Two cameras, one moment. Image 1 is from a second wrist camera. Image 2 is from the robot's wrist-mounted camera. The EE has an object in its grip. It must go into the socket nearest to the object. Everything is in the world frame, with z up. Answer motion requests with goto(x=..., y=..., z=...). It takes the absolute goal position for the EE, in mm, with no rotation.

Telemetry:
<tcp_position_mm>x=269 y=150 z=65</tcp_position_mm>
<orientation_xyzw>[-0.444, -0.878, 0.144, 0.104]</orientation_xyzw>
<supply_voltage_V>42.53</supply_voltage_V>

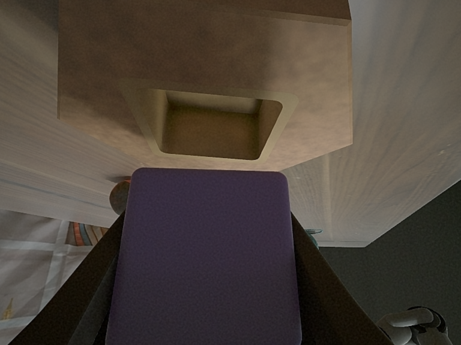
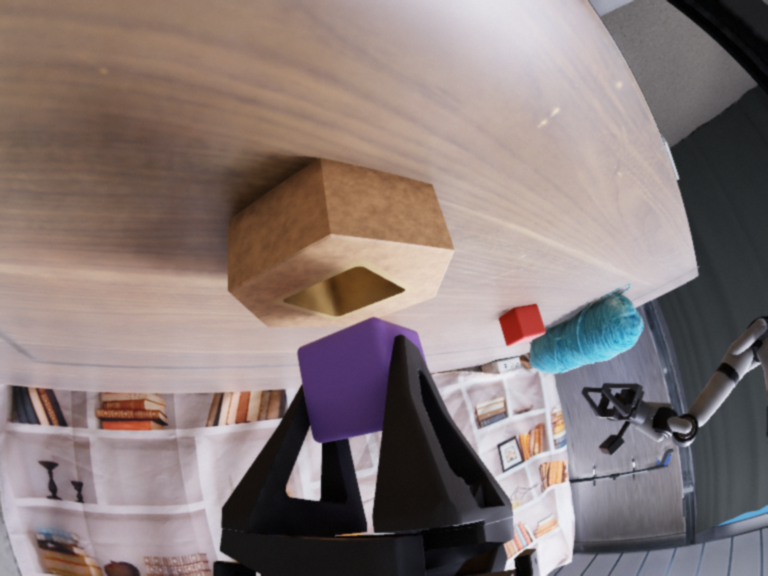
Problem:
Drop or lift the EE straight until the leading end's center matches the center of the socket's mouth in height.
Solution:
goto(x=269, y=150, z=44)
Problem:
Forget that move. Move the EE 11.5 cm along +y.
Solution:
goto(x=269, y=265, z=65)
